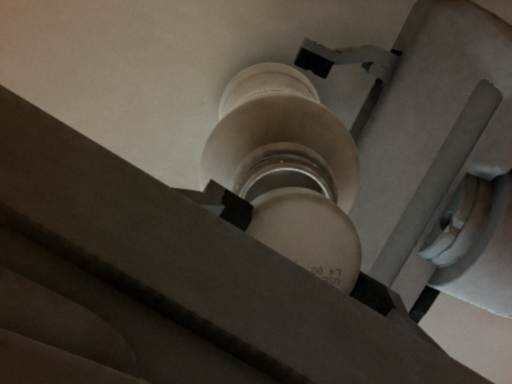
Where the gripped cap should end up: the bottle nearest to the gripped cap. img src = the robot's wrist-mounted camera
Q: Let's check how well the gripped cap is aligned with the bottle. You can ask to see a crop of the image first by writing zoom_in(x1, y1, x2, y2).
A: zoom_in(160, 90, 410, 340)
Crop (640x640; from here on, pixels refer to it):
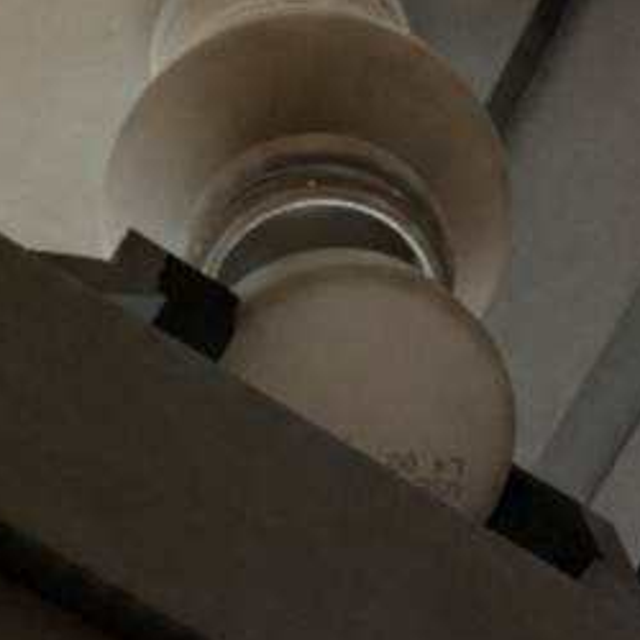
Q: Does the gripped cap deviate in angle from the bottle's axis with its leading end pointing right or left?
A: Left
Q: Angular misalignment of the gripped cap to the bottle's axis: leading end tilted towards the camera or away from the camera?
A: Away
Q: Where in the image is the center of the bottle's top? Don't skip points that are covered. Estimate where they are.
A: (321, 311)
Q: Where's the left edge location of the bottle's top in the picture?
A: (198, 330)
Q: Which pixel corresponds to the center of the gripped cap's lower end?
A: (335, 407)
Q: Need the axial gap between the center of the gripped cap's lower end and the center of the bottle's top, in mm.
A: 21.7 mm
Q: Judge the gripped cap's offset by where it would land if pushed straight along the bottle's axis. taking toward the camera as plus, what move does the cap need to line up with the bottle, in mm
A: +3.9 mm
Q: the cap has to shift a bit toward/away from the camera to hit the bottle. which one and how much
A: toward, 3.9 mm
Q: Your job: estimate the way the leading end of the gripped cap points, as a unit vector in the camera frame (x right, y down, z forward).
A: [-0.06, -0.13, 0.99]
